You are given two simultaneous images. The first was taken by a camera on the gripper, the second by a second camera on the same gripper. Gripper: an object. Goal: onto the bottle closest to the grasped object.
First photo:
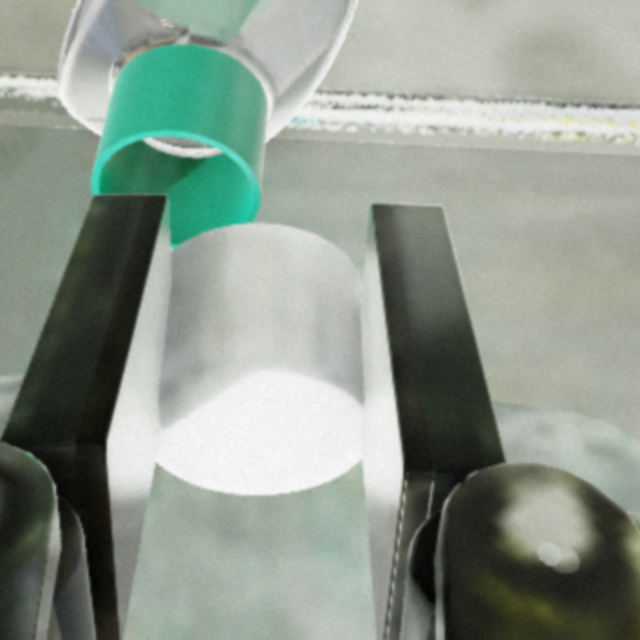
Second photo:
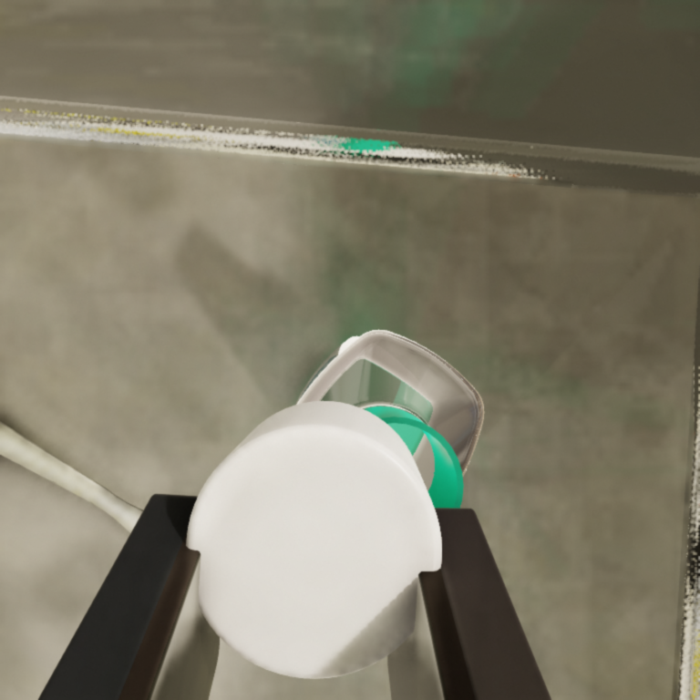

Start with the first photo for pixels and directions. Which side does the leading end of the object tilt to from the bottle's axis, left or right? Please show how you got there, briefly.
Leading end at (256, 295)
10 mm back along its center line: (257, 370)
If it were straight, that would be at (250, 371)
The difference has a component of 6.8 px right
At about 9.68 px/mm, that's 6.8 / 9.68 = 0.7 mm
Its rear end leans asin(0.7 / 10) = 4° that way, so its leading end points left
So: left
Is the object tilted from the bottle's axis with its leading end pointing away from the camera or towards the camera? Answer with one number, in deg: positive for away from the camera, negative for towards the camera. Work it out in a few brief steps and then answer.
If it were straight, the object would be seen about 52° from end-on
It's seen about 50° from end-on
Its rear end leans 52 - 50 = 2° towards the camera, so its leading end points away from the camera
So: 2
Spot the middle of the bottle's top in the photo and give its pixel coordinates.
(175, 193)
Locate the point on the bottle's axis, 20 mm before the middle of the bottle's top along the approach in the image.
(153, 330)
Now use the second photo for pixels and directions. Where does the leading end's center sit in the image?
(323, 498)
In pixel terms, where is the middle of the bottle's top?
(394, 487)
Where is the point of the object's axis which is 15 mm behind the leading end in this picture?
(315, 542)
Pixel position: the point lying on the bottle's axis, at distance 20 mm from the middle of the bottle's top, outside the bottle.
(419, 530)
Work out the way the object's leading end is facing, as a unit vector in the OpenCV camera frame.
[0.01, -0.03, 1.00]
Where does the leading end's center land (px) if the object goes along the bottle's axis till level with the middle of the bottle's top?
(321, 474)
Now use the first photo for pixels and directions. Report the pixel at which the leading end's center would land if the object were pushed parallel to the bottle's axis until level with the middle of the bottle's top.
(263, 205)
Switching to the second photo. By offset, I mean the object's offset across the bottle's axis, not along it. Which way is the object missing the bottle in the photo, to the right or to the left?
It's missing it to the left.
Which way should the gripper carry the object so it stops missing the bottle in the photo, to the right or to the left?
It should carry it to the right.
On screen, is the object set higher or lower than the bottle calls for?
higher
